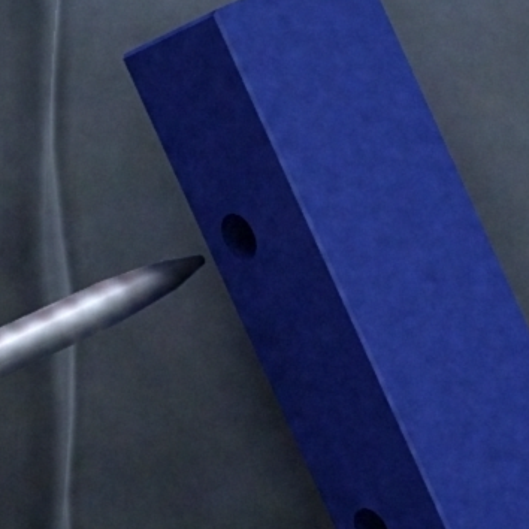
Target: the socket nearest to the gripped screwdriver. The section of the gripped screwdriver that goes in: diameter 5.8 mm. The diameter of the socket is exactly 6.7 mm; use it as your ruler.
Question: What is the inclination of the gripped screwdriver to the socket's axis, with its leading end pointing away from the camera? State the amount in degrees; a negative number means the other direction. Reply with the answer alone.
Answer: 1

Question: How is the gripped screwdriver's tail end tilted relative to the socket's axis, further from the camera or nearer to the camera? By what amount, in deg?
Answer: nearer, 1 deg

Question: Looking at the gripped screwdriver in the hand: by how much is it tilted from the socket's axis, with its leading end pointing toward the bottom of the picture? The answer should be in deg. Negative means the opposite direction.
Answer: 1

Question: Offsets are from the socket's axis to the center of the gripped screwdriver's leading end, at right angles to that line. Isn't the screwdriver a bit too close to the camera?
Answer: No

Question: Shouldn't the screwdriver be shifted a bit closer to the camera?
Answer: Yes

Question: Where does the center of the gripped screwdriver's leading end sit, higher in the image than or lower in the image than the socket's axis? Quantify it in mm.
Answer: lower, 0.4 mm

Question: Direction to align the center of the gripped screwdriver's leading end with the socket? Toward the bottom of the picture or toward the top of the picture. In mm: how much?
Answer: up, 0.4 mm

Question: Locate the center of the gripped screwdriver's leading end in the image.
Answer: (201, 259)

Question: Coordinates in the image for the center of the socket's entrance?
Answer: (238, 237)

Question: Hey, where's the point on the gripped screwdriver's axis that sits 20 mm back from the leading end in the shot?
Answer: (86, 314)

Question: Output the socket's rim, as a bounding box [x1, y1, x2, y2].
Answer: [221, 213, 256, 260]

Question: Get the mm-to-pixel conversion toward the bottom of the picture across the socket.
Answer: 7.6

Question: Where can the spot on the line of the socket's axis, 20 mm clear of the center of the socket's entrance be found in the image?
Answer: (125, 294)

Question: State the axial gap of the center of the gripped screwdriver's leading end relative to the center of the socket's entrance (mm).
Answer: 5.9 mm

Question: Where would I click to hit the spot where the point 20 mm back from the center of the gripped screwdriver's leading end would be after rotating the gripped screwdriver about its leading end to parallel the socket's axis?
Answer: (86, 317)

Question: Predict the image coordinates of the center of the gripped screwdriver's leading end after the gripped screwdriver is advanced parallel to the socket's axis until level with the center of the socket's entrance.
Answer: (233, 243)
